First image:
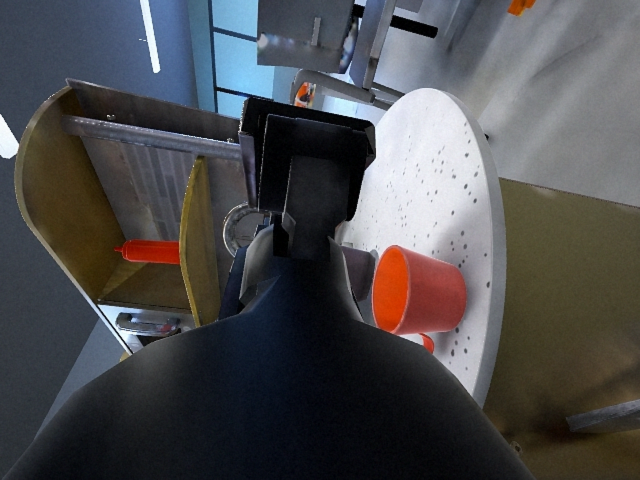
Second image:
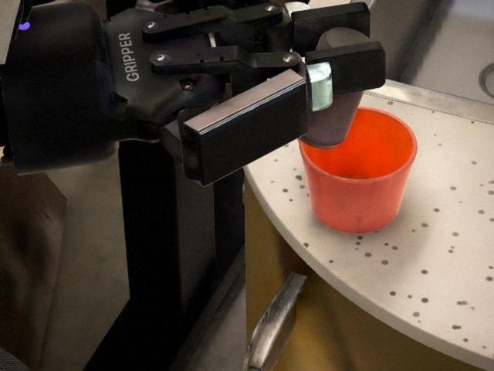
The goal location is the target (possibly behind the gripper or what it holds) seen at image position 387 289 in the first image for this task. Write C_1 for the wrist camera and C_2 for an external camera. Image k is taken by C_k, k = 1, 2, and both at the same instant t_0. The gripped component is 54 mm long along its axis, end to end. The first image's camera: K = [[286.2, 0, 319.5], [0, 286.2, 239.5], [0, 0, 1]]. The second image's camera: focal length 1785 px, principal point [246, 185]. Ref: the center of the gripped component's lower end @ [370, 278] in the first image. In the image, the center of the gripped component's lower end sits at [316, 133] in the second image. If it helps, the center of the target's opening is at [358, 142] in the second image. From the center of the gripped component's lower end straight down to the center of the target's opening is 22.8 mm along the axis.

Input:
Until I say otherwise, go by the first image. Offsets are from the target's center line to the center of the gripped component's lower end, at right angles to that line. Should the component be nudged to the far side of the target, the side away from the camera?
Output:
Yes
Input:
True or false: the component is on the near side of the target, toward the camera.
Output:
True
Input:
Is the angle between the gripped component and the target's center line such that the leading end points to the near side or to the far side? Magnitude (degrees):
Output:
14.3 degrees to the near side
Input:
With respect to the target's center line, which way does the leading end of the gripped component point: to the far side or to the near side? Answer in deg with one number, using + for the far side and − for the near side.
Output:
-14.3
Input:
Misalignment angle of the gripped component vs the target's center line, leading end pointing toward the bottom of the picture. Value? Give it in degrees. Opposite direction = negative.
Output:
6.4
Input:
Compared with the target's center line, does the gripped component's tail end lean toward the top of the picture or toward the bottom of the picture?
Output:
Up
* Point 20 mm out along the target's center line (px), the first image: [358, 285]
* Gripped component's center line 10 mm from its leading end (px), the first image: [352, 274]
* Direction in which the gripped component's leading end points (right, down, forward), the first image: [0.97, 0.23, -0.11]
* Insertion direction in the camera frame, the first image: [0.98, 0.15, 0.15]
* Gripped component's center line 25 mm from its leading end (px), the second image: [332, 91]
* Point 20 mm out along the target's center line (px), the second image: [359, 111]
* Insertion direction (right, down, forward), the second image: [0.00, 0.75, 0.66]
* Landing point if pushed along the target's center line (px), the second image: [315, 169]
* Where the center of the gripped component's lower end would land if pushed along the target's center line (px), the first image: [409, 284]
